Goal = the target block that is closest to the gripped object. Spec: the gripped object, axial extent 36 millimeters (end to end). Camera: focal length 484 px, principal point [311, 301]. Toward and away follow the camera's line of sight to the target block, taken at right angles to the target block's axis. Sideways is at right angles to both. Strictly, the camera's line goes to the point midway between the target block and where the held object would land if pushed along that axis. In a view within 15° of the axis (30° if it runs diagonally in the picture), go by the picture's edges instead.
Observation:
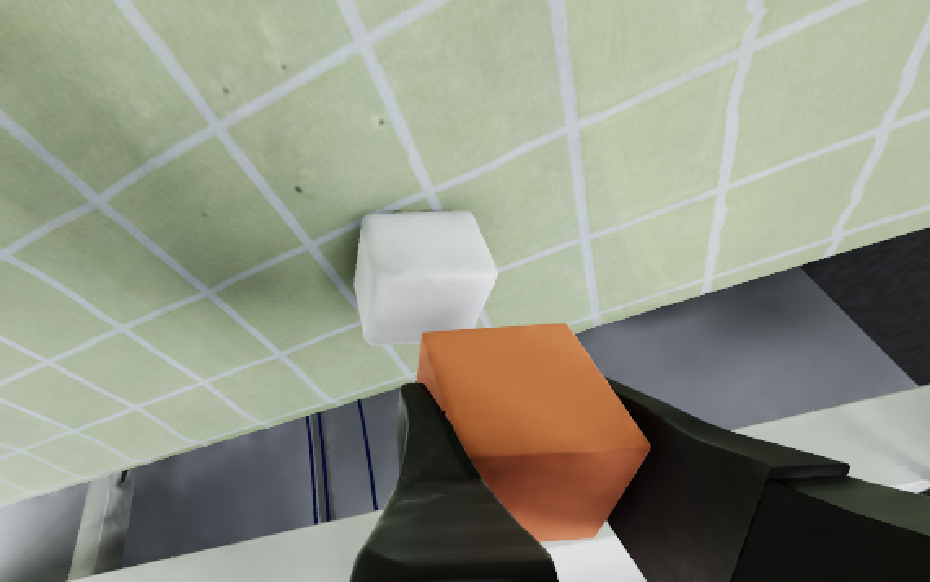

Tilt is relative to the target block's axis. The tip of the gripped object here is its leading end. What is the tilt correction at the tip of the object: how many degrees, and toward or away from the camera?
12° toward the camera
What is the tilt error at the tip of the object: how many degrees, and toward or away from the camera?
12° away from the camera
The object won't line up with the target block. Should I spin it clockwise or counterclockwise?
Spin it 4° clockwise.
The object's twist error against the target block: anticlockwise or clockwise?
The twist error is anticlockwise.
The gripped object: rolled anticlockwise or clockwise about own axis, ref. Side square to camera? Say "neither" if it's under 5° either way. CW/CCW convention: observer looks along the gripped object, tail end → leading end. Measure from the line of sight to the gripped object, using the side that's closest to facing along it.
clockwise
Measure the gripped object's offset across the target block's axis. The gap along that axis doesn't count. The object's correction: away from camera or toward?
Toward the camera.
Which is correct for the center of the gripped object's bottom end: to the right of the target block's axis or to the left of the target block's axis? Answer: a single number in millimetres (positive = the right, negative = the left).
+9
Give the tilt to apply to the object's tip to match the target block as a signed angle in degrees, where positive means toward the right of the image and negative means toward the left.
+2°
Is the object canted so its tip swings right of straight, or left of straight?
Left
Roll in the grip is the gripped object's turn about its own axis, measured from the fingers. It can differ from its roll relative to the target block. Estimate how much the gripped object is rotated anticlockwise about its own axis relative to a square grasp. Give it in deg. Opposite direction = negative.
+2
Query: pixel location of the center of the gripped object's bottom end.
[482, 375]
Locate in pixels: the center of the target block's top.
[428, 314]
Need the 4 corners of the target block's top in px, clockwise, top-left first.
[378, 280], [501, 275], [469, 343], [366, 348]
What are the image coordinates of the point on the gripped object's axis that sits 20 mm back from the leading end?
[509, 439]
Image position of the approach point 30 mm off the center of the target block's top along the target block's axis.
[455, 410]
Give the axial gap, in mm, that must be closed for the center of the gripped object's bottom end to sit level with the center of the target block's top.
20 mm
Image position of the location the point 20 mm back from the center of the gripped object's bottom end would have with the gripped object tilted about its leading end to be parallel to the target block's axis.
[507, 448]
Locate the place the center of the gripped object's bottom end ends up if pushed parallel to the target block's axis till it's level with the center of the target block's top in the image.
[461, 315]
